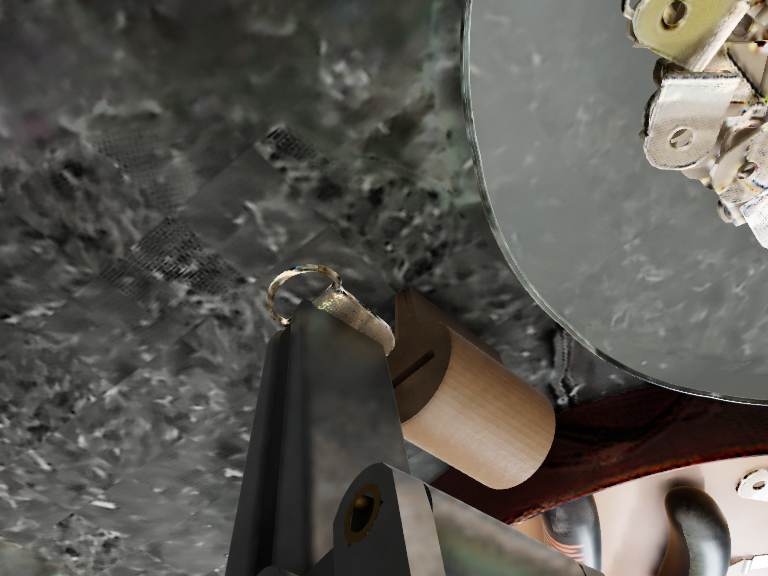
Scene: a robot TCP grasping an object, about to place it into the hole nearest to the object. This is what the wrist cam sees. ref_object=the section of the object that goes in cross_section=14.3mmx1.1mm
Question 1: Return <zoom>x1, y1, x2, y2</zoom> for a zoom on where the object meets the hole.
<zoom>260, 210, 500, 450</zoom>
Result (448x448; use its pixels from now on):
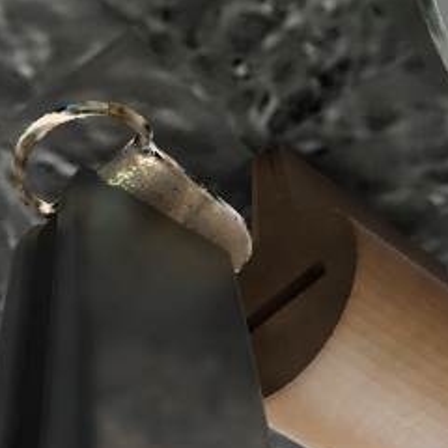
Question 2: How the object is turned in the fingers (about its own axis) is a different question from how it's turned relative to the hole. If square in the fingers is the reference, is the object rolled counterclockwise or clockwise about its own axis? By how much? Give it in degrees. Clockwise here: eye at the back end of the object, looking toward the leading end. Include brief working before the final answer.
Across its leading end, its midline runs from [198, 298] to [260, 253]
Square in the fingers, that would run from [198, 301] to [260, 249]
So it's rolled about 7° clockwise
Answer: Clockwise, 7°
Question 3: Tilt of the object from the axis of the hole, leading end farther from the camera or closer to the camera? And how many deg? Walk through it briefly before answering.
If it were straight, the object would be seen about 61° from end-on
It's seen about 62° from end-on
Its back end leans 62 - 61 = 1° farther from the camera, so its leading end points closer to the camera
Answer: Closer, 1°
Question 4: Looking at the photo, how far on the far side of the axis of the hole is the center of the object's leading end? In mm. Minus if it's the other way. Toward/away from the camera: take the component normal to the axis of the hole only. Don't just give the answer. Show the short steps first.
Leading end at [228, 276], hole at [278, 302]
Gap along the axis ≈ 7.8 mm
Pushed straight in, it lands at [276, 306]
Its miss has a component of 0.9 px closer to the camera
Scale that way ≈ 4.42 px/mm
Offset = 0.9 / 4.42 = 0.2 mm
Answer: -0.2
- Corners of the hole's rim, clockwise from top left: [232, 329], [324, 256], [326, 273], [233, 346]
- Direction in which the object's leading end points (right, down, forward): [0.70, 0.59, 0.41]
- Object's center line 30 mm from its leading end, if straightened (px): [22, 144]
